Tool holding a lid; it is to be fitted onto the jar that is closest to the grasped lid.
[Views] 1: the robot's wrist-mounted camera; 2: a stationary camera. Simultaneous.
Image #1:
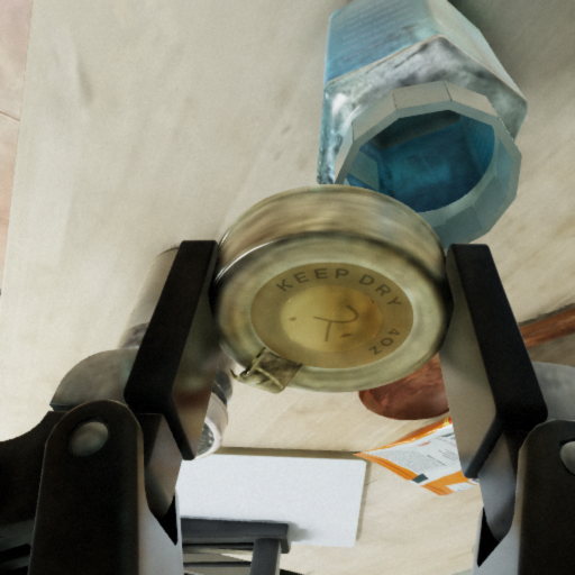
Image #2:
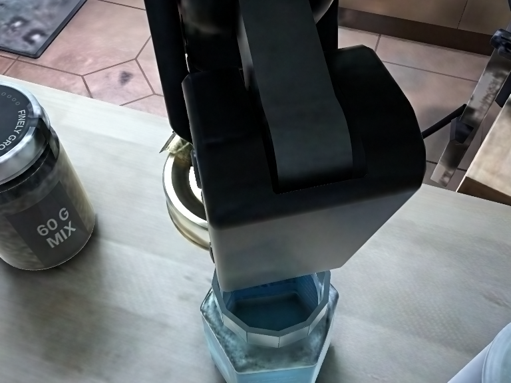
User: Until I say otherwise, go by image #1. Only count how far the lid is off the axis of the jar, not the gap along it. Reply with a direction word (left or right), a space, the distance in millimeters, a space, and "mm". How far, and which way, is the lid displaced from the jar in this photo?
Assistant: left 23 mm
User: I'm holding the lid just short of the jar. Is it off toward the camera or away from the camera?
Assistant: It's off away from the camera.
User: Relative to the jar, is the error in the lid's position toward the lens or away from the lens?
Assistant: Away from the lens
